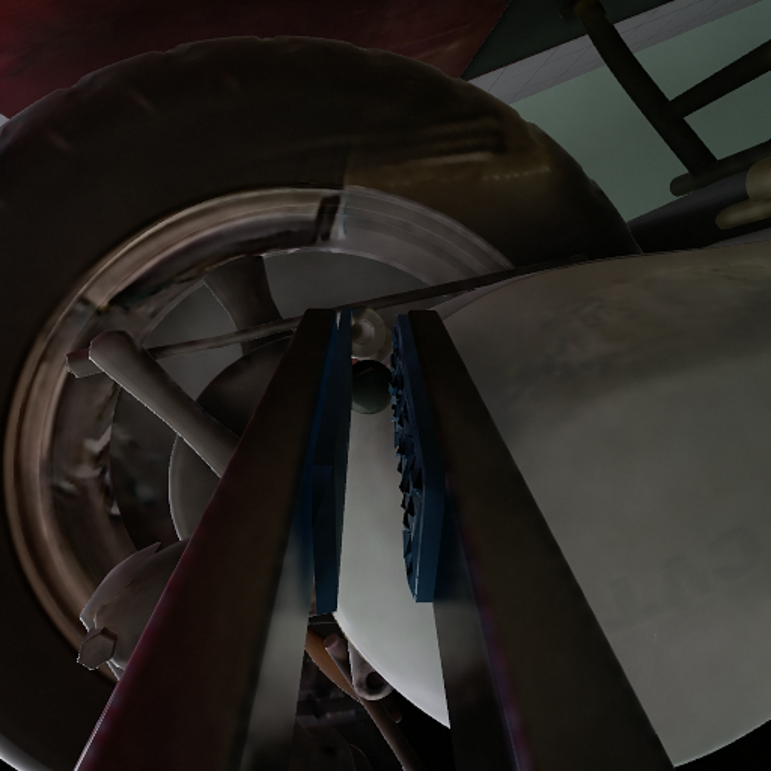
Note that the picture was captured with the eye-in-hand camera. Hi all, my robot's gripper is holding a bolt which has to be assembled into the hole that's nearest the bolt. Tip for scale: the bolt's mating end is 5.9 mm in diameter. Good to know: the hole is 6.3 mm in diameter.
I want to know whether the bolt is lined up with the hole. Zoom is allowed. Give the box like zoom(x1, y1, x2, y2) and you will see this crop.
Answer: zoom(280, 290, 450, 460)
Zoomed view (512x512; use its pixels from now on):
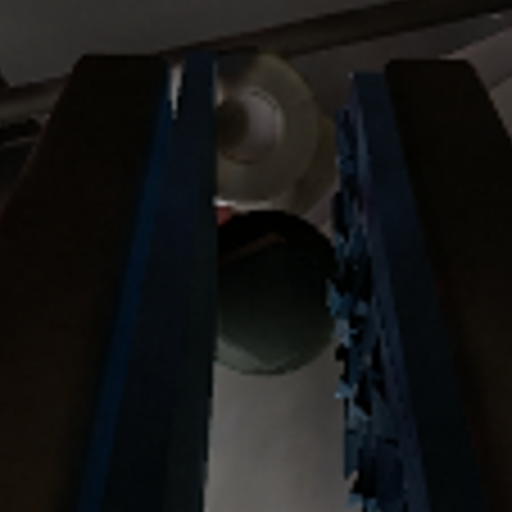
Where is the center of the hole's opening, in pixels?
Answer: (245, 125)
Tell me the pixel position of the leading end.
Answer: (221, 235)
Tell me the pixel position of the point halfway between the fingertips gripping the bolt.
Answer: (274, 197)
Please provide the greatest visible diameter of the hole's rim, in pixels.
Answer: 68
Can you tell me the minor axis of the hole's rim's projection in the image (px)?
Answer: 66
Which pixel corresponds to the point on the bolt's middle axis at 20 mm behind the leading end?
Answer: (243, 265)
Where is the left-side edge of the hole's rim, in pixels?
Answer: (212, 125)
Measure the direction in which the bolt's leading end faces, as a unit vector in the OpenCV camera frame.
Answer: [-0.16, -0.16, 0.97]
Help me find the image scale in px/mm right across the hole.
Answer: 10.3
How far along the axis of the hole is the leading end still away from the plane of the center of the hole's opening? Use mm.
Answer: Can't tell exactly from nearly end-on: about 0 to 9 mm. A side view would settle it.
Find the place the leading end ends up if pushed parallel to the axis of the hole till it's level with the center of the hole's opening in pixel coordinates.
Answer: (219, 233)
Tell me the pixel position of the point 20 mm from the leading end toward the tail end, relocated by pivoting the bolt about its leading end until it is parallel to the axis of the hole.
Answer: (245, 257)
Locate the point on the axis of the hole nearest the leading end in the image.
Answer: (248, 126)
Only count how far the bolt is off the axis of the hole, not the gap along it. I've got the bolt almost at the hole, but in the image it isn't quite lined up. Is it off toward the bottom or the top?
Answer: bottom
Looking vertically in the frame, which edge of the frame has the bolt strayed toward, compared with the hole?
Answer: The bottom edge
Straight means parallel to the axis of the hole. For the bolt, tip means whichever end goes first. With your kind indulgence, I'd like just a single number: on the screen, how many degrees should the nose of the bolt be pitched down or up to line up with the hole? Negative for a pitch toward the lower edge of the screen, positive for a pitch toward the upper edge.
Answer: -1.7°
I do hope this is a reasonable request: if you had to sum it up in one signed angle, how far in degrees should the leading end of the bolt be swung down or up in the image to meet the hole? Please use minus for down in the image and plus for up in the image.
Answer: -1.7°
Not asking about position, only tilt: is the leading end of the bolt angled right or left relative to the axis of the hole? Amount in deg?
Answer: 0.6° right
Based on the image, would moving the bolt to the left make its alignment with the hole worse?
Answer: Yes
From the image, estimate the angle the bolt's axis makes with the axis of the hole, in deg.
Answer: 1.8
